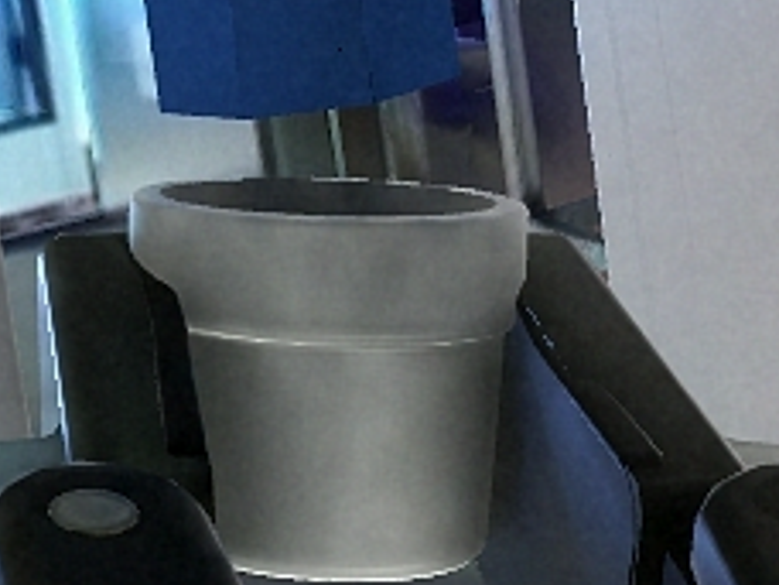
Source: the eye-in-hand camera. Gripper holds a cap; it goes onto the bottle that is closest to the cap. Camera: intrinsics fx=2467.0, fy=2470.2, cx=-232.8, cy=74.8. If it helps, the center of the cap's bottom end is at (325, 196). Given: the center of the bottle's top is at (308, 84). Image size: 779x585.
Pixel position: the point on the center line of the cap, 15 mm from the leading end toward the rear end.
(320, 423)

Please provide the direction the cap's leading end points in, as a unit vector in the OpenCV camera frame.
[0.01, -1.00, -0.06]

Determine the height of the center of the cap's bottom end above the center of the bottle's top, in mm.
7.5

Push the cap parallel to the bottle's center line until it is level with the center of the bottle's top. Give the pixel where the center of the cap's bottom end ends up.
(309, 84)

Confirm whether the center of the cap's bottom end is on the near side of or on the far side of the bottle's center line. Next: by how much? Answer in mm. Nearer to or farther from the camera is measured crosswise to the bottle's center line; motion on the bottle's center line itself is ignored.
0.1 mm to the near side

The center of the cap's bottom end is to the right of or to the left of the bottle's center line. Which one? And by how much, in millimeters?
0.0 mm

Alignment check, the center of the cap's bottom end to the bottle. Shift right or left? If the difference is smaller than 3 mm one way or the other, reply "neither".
neither

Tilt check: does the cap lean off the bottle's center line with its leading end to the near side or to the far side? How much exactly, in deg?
7° to the far side

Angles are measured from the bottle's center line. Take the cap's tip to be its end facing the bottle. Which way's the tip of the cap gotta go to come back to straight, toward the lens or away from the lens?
Toward

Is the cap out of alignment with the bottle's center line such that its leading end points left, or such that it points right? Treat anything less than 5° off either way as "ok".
right
